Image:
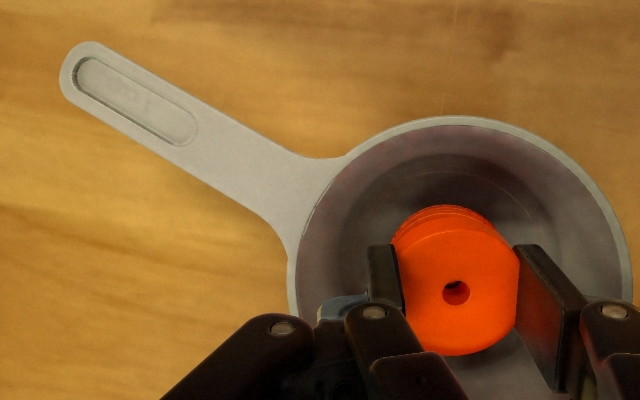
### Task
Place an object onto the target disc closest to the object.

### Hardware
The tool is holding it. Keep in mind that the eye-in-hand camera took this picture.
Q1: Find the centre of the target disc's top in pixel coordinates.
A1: (447, 273)

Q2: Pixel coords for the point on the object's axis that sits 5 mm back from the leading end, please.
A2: (452, 287)

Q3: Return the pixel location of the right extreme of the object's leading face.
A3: (517, 276)

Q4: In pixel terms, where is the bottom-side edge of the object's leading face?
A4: (445, 337)

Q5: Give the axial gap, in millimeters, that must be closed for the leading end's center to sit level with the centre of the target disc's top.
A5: Unclear when looking along the axis: about 6 to 26 mm. A look from the side would help.

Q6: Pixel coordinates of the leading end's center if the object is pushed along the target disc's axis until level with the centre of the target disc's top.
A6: (448, 273)

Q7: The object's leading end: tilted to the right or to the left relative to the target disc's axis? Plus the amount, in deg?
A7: 8° left

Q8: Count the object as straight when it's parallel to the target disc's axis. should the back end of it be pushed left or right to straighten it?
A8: left

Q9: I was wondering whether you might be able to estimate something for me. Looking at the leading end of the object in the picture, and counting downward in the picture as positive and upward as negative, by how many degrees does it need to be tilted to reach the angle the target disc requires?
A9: +18°

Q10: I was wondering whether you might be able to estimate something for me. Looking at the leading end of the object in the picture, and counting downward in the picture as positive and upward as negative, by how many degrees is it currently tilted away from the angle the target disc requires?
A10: -18°

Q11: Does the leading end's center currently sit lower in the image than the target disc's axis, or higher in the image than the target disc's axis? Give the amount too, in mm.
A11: 0.0 mm
